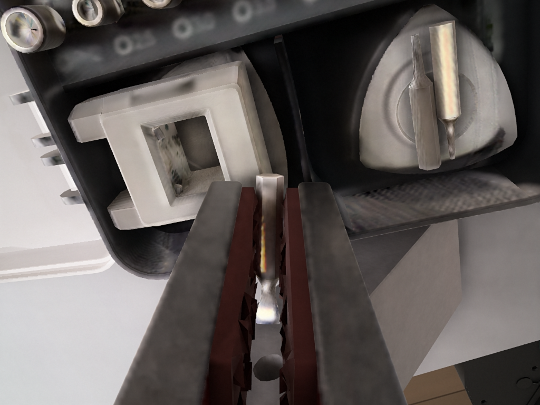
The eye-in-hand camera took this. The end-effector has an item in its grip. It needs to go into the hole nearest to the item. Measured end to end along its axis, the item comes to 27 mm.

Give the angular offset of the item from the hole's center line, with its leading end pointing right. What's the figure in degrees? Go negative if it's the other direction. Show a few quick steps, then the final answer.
Leading end at [267, 323]
20 mm back along its center line: [269, 217]
If it were straight, that would be at [238, 229]
The difference has a component of 34.4 px right
At about 6.01 px/mm, that's 34.4 / 6.01 = 5.7 mm
Its tail end leans asin(5.7 / 20) = 17° that way, so its leading end points left
Answer: -17
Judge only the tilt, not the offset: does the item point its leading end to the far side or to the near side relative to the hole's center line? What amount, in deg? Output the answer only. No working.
9° to the near side
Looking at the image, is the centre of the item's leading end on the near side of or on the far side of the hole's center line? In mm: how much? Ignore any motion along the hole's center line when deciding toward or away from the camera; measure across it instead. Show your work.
Leading end at [267, 323], hole at [269, 367]
Gap along the axis ≈ 8.5 mm
Pushed straight in, it lands at [278, 357]
Its miss has a component of 6.6 px to the far side
Scale that way ≈ 3.96 px/mm
Offset = 6.6 / 3.96 = 1.7 mm
Answer: 1.7 mm to the far side
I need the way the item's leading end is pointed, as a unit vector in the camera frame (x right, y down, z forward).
[-0.02, 0.97, 0.24]
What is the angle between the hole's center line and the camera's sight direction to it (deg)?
45
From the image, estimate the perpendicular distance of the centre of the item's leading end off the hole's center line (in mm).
2.8
